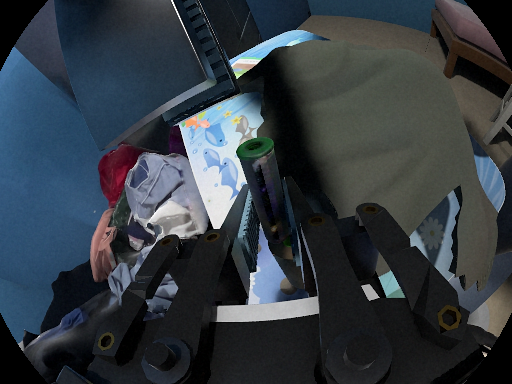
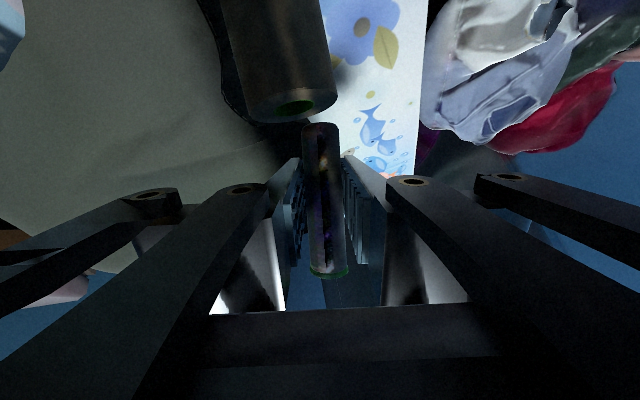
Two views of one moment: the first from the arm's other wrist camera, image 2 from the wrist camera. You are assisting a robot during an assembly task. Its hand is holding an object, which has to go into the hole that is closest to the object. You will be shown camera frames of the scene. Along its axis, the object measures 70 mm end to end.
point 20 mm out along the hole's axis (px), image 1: [286, 218]
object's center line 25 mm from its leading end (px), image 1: [271, 209]
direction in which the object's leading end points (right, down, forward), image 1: [0.22, 0.75, 0.62]
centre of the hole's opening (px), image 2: [294, 108]
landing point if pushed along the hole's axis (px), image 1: [282, 243]
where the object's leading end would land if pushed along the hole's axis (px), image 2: [313, 100]
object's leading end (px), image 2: [319, 127]

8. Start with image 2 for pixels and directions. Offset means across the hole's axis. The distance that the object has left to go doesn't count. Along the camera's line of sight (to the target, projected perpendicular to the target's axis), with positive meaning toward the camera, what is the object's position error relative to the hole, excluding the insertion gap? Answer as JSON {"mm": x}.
{"mm": 5.0}

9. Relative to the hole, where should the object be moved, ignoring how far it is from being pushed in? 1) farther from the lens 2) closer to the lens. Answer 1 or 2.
1

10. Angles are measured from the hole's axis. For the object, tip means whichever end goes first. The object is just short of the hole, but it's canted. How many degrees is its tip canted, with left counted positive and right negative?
-10°

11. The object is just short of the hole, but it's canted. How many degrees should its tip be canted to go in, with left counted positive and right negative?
+10°
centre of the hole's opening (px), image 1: [293, 235]
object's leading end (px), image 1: [277, 233]
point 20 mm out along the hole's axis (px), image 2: [303, 149]

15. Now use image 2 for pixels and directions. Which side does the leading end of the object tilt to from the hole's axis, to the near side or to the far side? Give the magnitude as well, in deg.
4° to the far side

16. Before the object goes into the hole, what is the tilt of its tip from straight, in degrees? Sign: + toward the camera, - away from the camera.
-4°
